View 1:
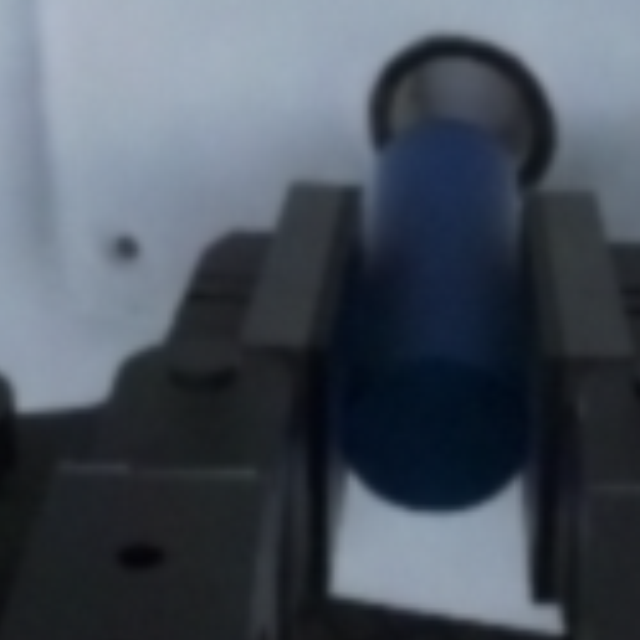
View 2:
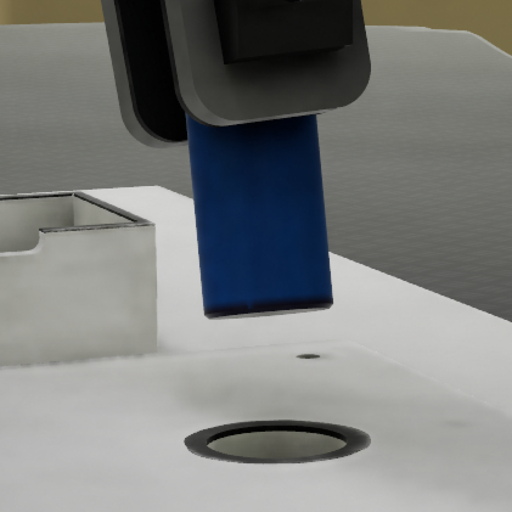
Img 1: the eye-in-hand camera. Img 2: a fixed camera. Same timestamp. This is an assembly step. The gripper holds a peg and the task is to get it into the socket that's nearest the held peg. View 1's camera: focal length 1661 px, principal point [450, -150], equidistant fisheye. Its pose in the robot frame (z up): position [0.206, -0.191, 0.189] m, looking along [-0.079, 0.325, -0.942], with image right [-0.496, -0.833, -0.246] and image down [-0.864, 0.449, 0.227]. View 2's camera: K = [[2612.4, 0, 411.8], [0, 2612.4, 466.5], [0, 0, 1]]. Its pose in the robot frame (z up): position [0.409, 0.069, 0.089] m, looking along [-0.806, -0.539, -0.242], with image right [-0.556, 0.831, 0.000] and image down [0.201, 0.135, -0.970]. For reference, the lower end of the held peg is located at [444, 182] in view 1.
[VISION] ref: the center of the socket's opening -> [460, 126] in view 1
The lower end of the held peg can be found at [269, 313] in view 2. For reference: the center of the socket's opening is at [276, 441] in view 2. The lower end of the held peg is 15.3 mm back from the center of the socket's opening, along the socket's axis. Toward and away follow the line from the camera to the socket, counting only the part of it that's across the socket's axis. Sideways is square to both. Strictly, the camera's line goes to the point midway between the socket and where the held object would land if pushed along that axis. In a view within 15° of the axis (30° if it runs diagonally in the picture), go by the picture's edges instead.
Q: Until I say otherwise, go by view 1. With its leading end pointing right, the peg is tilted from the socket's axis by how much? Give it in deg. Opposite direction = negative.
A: -12
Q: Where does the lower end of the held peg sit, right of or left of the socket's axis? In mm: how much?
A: 1.8 mm right
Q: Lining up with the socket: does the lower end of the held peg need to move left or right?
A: Left
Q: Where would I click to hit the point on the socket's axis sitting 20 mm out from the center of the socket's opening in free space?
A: [414, 198]
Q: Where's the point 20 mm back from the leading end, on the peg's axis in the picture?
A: [441, 271]
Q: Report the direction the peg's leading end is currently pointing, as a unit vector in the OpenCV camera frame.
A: [0.01, -0.25, 0.97]
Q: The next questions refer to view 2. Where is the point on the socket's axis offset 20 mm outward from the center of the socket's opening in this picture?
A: [274, 277]
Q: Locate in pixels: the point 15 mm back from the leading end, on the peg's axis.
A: [257, 189]
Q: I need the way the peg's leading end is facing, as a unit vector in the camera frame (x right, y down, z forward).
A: [0.09, 1.00, 0.03]
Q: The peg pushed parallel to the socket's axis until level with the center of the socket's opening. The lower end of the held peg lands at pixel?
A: [270, 437]
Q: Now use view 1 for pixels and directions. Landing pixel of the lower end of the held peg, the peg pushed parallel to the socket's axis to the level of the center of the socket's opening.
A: [477, 128]
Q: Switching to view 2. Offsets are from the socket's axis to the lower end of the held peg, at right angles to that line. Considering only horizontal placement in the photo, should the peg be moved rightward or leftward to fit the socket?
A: It should be moved rightward.
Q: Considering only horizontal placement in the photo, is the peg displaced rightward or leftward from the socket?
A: It's displaced leftward.
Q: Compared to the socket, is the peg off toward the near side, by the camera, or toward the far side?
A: Toward the far side, 1.9 mm.
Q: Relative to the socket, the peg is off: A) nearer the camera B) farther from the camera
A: B
